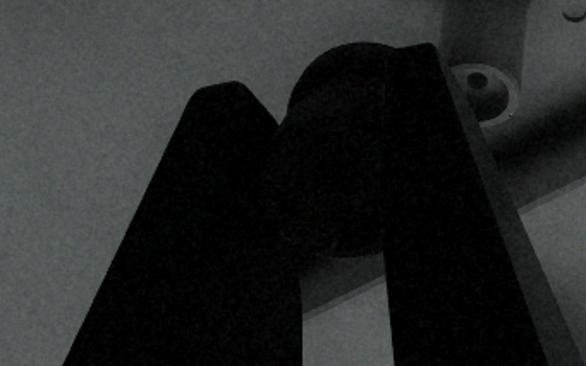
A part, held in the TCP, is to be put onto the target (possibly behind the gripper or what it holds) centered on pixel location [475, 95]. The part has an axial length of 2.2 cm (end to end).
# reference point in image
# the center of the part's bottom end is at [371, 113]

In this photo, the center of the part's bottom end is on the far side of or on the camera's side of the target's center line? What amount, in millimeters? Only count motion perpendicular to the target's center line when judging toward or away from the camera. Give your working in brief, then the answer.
Leading end at [371, 113], target at [475, 95]
Gap along the axis ≈ 2.4 mm
Pushed straight on, it lands at [375, 96]
Its miss has a component of 17.7 px away from the camera
Scale that way ≈ 8.27 px/mm
Offset = 17.7 / 8.27 = 2.1 mm
Answer: 2.1 mm to the far side
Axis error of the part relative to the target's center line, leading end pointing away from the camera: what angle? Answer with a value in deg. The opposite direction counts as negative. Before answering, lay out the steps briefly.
If it were straight, the part would be seen about 41° from end-on
It's seen about 28° from end-on
Its rear end leans 41 - 28 = 13° towards the camera, so its leading end points away from the camera
Answer: +13
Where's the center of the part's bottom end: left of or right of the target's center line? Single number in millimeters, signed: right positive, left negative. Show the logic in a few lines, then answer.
Leading end at [371, 113], target at [475, 95]
Gap along the axis ≈ 2.4 mm
Pushed straight on, it lands at [375, 96]
Its miss has a component of 98.2 px left
Scale that way ≈ 10.82 px/mm
Offset = 98.2 / 10.82 = 9.1 mm
Answer: -9.1
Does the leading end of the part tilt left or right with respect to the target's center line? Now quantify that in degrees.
6° right
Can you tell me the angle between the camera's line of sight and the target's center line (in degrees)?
40
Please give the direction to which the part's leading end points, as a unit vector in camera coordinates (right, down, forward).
[0.17, -0.37, 0.92]
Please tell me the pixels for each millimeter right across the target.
10.9
